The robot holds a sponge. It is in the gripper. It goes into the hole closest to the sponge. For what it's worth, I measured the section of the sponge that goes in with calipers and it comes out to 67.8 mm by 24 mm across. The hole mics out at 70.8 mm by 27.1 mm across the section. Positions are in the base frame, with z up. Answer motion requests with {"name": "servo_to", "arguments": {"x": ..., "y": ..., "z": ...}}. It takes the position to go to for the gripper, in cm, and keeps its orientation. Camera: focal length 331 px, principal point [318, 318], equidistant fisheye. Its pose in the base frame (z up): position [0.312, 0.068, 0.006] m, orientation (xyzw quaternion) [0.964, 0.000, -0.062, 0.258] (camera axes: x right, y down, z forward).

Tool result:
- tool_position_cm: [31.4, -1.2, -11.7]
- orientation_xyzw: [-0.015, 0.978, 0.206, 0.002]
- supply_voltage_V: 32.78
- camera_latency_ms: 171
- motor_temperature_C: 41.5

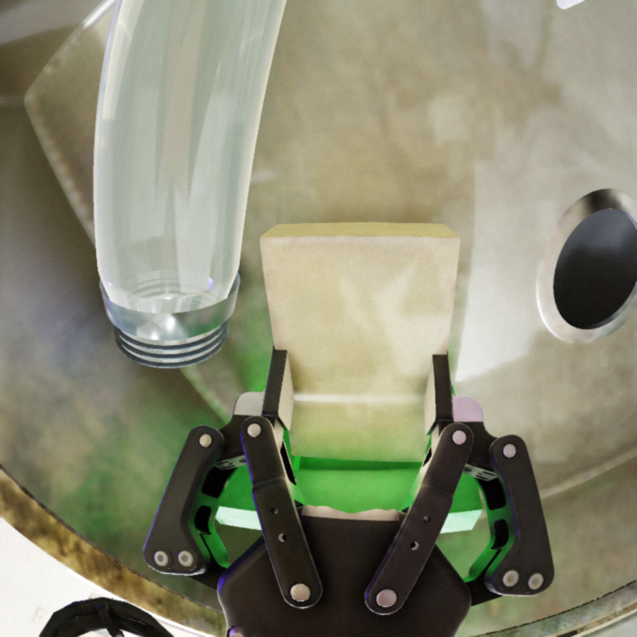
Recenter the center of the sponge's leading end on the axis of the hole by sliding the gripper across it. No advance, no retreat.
{"name": "servo_to", "arguments": {"x": 31.5, "y": -1.2, "z": -11.7}}
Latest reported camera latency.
171 ms
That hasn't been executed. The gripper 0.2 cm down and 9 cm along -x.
{"name": "servo_to", "arguments": {"x": 22.4, "y": -1.2, "z": -11.9}}
